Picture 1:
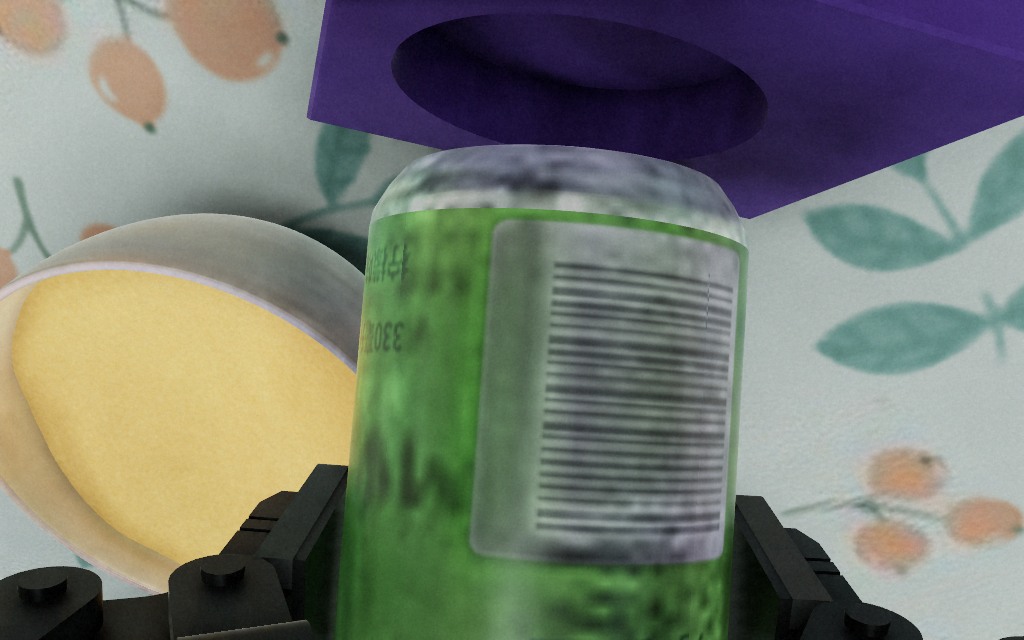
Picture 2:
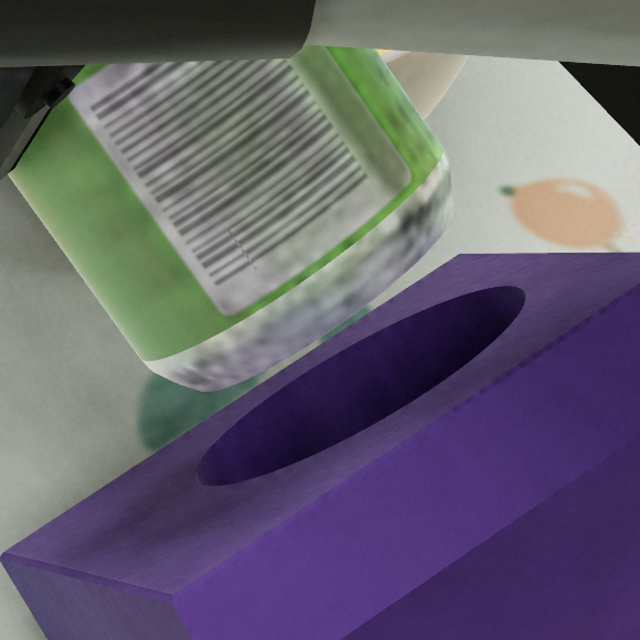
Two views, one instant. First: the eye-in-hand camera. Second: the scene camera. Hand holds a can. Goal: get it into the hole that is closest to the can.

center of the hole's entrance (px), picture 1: (576, 100)
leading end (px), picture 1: (561, 185)
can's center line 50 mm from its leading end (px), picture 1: (538, 513)
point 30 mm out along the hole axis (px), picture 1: (549, 284)
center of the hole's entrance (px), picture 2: (359, 384)
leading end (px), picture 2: (324, 299)
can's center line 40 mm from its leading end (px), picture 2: (177, 90)
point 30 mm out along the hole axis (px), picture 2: (265, 220)
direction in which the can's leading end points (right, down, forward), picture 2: [0.56, 0.80, 0.22]
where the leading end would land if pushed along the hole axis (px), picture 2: (371, 381)
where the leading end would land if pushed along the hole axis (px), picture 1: (575, 94)
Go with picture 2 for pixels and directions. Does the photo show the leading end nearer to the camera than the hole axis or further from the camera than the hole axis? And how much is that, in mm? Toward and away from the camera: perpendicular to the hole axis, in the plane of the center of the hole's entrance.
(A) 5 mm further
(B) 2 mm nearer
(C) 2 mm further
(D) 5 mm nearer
B
